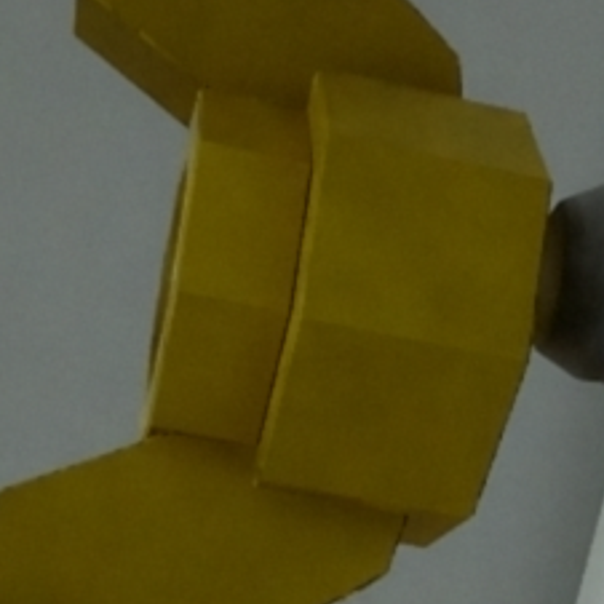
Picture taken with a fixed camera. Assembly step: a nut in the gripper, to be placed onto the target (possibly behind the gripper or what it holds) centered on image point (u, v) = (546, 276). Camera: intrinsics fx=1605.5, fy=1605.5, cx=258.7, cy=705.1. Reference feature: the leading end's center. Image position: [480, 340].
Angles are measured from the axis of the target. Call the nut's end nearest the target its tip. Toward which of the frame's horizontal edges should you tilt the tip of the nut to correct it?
Toward the top edge
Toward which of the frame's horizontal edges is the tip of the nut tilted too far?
Toward the bottom edge
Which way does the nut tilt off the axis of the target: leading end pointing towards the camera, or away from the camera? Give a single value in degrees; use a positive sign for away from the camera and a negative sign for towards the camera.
4
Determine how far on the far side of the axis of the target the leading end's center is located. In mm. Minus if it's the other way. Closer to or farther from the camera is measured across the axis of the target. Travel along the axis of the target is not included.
3.3
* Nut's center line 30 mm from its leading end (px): [130, 271]
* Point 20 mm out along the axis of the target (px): [304, 246]
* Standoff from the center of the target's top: 4.1 mm
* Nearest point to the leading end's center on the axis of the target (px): [497, 270]
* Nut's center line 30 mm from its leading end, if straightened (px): [127, 296]
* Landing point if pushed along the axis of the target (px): [527, 345]
